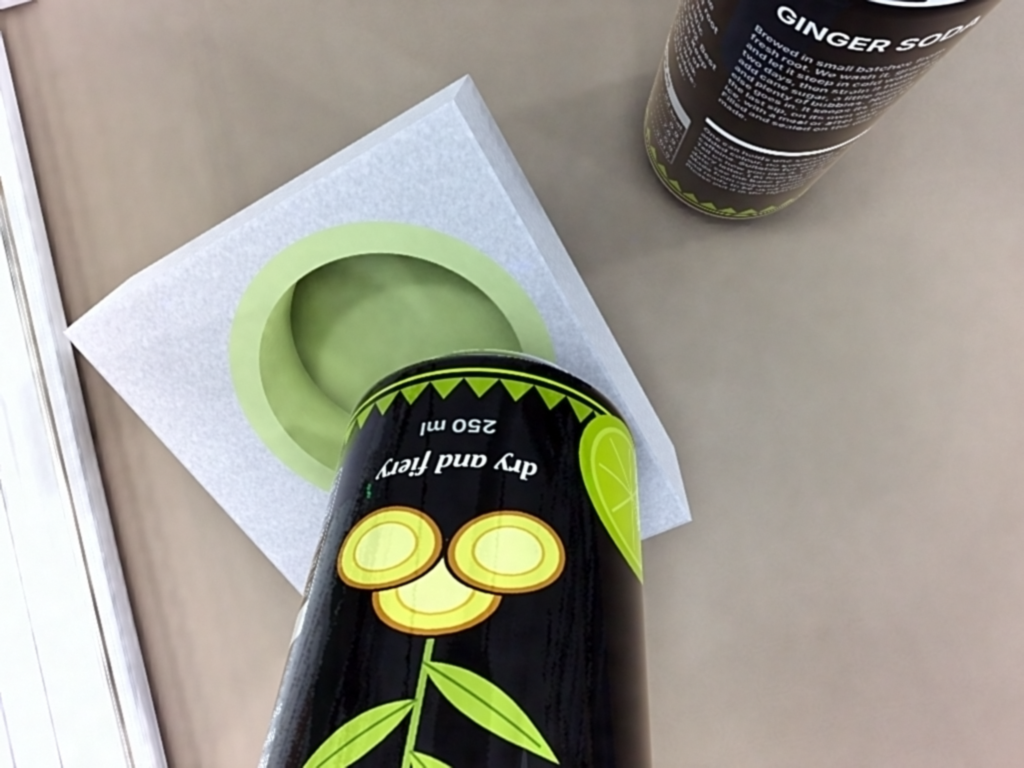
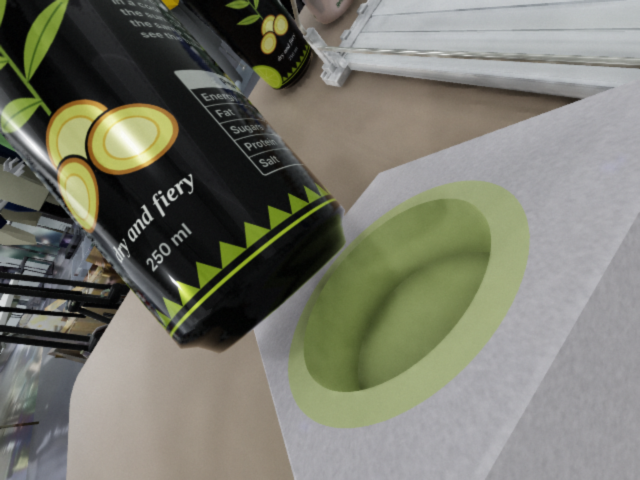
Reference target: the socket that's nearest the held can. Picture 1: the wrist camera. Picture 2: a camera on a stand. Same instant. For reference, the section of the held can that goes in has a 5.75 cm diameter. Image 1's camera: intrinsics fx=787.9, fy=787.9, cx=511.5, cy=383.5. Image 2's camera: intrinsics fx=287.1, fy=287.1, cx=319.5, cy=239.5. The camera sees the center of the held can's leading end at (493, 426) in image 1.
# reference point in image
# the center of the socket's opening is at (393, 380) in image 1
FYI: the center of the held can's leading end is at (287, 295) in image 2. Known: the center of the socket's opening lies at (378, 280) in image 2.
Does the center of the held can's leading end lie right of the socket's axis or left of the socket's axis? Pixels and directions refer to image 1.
Right
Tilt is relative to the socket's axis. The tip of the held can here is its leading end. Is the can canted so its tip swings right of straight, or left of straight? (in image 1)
Left
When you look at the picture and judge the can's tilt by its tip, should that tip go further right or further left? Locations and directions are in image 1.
The tip should go further right.
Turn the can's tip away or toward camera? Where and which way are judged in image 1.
away
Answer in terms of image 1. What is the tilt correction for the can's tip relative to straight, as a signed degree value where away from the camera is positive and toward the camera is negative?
+18°
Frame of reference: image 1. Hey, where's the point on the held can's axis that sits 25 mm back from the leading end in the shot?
(482, 530)
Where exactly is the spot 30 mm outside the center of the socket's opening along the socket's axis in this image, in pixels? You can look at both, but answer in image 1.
(365, 458)
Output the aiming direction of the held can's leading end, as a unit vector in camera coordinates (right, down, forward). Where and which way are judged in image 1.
[0.06, -0.74, 0.67]
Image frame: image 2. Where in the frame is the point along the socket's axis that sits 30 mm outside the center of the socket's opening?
(296, 204)
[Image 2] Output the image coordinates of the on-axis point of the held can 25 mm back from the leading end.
(231, 230)
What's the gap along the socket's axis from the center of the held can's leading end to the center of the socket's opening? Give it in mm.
13 mm
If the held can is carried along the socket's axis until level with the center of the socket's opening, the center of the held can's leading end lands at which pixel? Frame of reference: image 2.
(319, 321)
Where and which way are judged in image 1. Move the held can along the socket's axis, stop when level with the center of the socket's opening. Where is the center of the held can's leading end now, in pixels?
(497, 393)
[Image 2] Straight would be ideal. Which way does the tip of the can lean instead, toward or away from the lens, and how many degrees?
Toward the lens, 16°
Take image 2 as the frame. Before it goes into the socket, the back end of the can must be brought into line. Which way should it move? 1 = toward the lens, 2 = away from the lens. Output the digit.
1
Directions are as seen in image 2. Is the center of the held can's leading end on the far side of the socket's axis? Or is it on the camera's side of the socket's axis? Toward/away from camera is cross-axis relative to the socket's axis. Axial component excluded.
Far side
